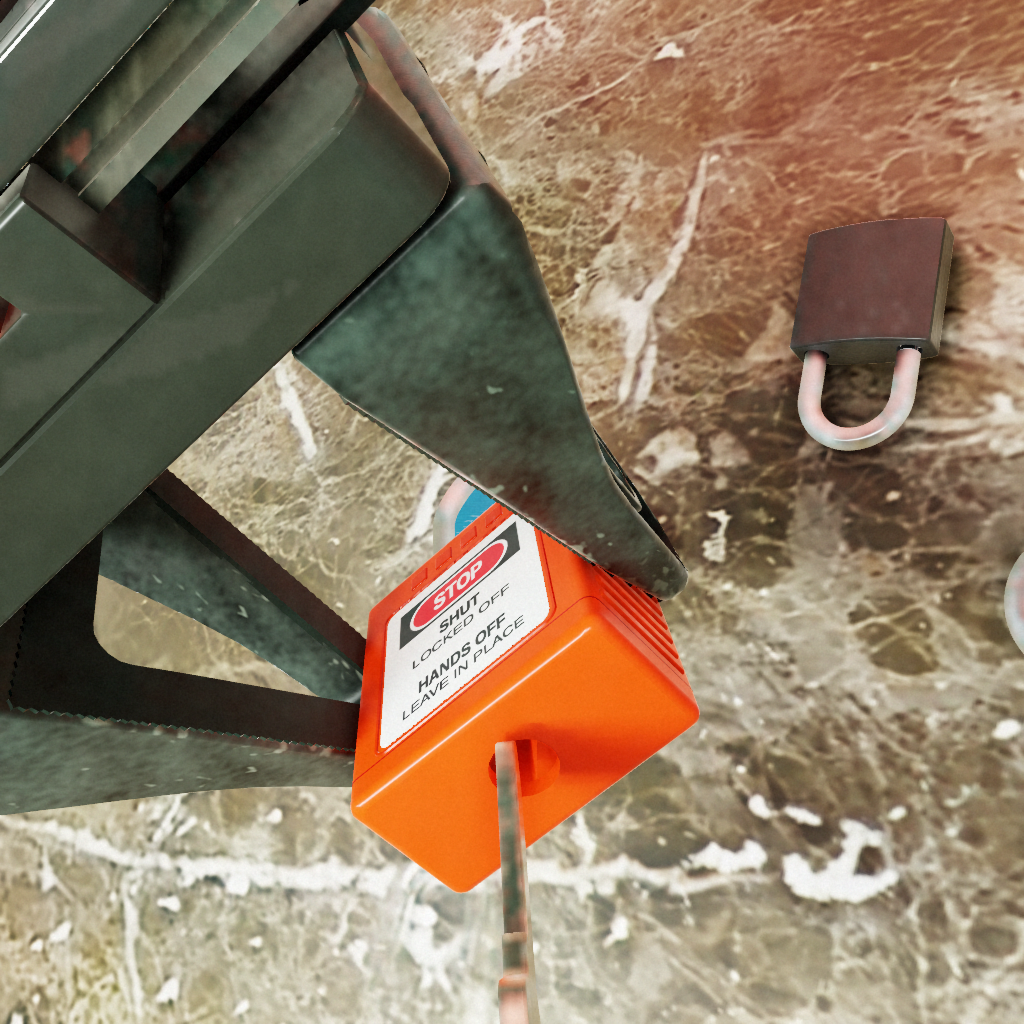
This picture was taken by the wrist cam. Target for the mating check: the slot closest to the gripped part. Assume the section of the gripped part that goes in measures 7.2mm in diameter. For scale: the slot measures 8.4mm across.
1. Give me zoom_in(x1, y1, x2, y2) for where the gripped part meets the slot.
zoom_in(310, 550, 680, 920)
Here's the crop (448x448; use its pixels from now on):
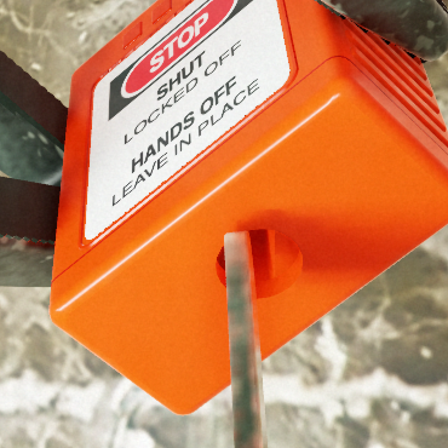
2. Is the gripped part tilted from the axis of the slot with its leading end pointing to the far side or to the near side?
near side
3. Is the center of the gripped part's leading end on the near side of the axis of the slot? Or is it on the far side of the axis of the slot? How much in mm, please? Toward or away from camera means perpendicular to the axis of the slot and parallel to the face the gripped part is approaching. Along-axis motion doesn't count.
3.8 mm to the near side
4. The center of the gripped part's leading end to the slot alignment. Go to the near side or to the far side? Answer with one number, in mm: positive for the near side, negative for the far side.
-3.8
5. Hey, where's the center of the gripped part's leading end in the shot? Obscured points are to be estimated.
[238, 241]
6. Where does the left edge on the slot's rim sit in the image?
[215, 269]
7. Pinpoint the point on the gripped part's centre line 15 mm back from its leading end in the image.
[246, 364]
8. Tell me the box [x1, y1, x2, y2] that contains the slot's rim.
[216, 229, 302, 298]
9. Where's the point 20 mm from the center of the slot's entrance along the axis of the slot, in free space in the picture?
[279, 423]
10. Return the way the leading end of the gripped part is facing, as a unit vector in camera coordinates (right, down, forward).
[-0.05, -0.50, 0.87]
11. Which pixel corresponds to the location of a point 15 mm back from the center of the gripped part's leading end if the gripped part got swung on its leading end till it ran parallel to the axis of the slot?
[250, 355]
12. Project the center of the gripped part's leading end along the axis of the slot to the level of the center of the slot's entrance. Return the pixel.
[237, 234]
